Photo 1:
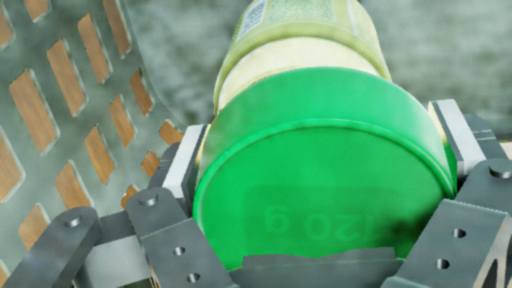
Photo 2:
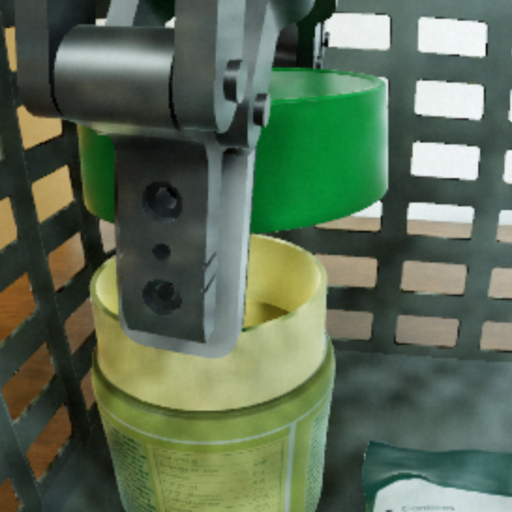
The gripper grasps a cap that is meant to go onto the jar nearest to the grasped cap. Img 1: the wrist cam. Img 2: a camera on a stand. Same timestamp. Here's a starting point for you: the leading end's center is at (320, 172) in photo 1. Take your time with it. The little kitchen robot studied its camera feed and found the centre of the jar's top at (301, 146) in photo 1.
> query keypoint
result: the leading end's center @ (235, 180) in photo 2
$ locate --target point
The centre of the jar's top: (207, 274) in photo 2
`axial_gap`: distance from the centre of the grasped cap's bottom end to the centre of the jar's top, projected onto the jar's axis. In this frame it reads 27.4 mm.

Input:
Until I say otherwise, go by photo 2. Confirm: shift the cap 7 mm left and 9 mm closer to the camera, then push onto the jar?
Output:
No. That move goes the wrong way. Move the cap 7 mm left and 9 mm farther from the camera. Then guide it straight on.
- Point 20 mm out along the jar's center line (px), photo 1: (300, 183)
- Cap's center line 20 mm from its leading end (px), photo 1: (321, 221)
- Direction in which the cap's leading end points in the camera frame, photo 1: [0.07, -0.59, 0.80]
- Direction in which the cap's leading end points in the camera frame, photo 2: [0.04, 0.91, 0.42]
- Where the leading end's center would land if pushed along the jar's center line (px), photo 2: (238, 289)
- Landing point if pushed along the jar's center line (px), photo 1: (318, 121)

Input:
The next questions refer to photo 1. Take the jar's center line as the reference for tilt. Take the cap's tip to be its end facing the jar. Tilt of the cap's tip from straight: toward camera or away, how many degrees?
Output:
Toward, 2°

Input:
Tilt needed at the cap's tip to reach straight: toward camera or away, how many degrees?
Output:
Away, 2°
